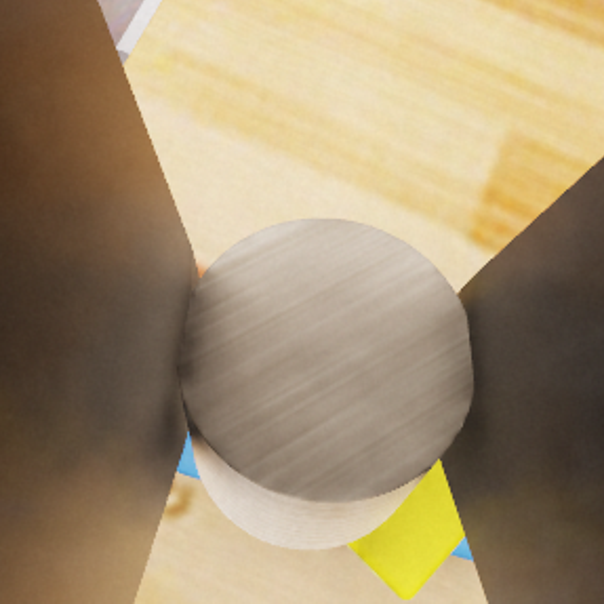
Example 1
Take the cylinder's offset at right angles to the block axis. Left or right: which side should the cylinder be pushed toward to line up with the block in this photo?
right
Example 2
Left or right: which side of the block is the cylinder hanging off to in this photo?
left
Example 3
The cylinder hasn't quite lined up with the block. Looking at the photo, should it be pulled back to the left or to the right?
It should be pulled back to the right.
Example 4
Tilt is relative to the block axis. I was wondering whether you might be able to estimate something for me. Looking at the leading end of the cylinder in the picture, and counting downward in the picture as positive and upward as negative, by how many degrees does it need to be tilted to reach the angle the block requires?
-12°
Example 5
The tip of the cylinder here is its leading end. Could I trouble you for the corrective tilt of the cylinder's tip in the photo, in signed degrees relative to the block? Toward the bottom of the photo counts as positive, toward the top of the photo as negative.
-12°
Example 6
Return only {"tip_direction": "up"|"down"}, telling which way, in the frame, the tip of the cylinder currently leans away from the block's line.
{"tip_direction": "down"}
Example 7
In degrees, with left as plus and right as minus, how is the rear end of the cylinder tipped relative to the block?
-2°
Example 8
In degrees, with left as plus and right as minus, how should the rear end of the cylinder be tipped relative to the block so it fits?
+2°
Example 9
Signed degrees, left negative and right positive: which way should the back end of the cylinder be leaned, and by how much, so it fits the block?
-2°
